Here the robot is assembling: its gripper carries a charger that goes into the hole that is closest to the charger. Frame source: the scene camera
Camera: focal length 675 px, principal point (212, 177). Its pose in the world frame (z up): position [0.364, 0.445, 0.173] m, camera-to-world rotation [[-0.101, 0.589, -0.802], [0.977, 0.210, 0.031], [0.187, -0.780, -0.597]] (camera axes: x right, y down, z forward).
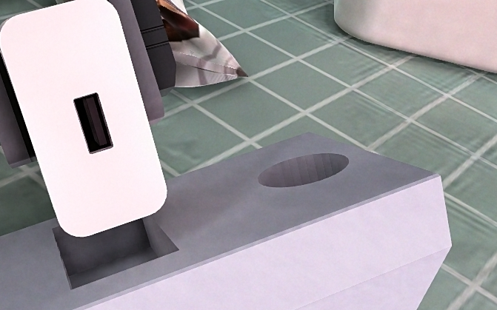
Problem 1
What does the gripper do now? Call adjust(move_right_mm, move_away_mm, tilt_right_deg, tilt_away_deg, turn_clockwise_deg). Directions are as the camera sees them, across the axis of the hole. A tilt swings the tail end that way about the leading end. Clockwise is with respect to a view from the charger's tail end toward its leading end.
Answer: adjust(-1.8, -2.7, 0, 0, 0)
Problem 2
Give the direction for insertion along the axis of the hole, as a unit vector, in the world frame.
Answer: [0.29, 0.44, -0.85]
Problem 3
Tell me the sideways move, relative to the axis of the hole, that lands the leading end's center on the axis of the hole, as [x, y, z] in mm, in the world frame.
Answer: [3.0, -0.8, 0.6]
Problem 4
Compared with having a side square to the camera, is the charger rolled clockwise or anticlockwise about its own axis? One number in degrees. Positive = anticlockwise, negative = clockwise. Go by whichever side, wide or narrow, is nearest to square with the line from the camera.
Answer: 4
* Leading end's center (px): (103, 199)
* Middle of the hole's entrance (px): (108, 238)
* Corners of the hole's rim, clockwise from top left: (51, 228), (136, 199), (179, 250), (70, 290)
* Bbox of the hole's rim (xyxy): [51, 199, 179, 290]
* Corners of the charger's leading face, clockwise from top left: (54, 191), (125, 168), (165, 209), (73, 241)
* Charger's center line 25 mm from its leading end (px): (74, 108)
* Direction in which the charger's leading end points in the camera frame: [0.24, 0.93, 0.29]
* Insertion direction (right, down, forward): [0.25, 0.93, 0.29]
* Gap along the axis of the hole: 9.6 mm
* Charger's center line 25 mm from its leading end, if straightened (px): (74, 108)
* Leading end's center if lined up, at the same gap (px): (97, 204)
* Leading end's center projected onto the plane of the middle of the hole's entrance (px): (113, 232)
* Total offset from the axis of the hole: 3.2 mm
